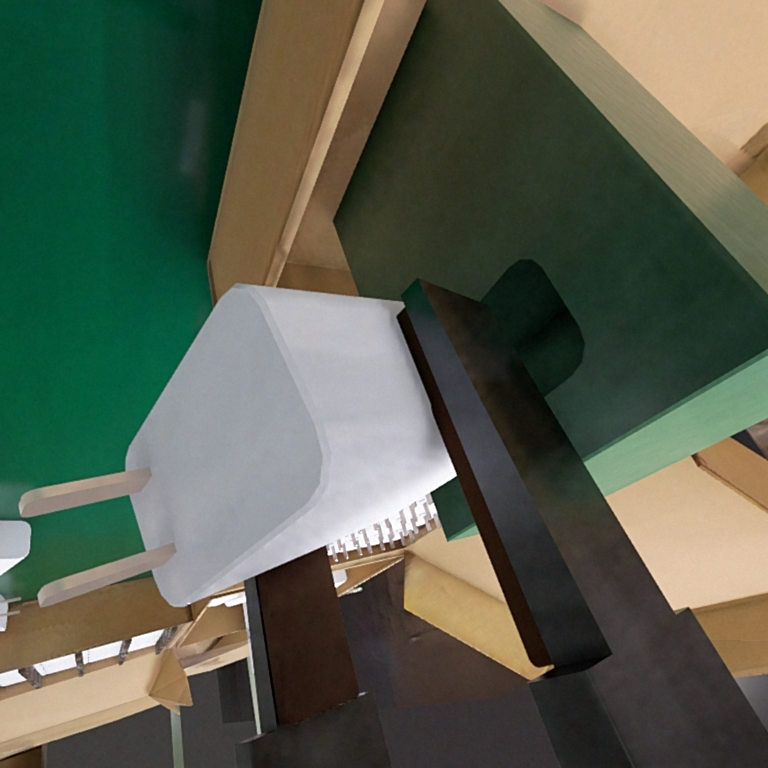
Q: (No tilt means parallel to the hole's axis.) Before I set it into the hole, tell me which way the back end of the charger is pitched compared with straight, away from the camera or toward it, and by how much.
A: Toward the camera by 18°
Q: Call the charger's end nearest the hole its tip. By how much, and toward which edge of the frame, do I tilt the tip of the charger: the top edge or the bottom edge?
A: 4° toward the bottom edge
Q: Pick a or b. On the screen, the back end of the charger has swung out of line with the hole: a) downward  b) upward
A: a
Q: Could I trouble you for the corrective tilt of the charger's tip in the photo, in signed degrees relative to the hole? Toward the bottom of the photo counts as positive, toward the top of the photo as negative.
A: +4°
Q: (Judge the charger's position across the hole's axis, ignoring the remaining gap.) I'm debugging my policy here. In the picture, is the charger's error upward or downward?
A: Downward
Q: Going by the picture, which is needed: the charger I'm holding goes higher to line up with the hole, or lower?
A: higher
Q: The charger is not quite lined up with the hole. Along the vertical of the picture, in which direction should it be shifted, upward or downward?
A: Upward
